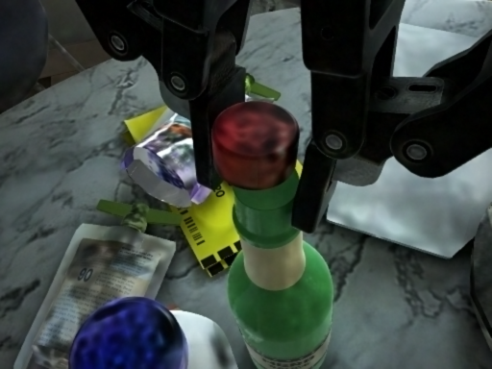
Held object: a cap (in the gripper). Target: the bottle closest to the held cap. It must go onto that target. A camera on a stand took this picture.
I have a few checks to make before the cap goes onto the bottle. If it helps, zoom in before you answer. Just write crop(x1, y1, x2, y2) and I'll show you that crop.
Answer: crop(180, 110, 320, 250)
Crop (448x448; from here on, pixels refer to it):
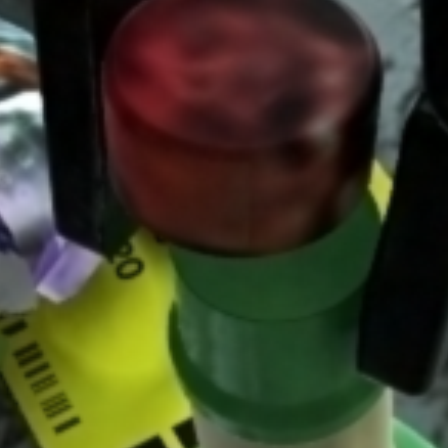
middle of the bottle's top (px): [274, 229]
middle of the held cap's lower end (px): [240, 158]
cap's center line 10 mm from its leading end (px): [240, 79]
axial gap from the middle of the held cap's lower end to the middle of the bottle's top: 11.4 mm
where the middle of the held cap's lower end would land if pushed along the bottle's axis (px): [246, 227]
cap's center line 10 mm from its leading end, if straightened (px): [234, 90]

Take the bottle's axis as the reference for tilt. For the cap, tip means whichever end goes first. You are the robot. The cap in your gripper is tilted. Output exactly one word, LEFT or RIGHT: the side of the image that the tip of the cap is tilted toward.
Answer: LEFT

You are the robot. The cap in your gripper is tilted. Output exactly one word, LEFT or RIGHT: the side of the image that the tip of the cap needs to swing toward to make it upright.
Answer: RIGHT

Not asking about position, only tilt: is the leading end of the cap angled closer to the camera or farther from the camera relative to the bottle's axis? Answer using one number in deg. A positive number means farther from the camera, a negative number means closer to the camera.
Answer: -7

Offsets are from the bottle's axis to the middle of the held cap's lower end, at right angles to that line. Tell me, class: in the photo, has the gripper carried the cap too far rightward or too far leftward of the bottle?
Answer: It has carried it too far leftward.

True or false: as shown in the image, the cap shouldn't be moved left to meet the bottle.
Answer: True
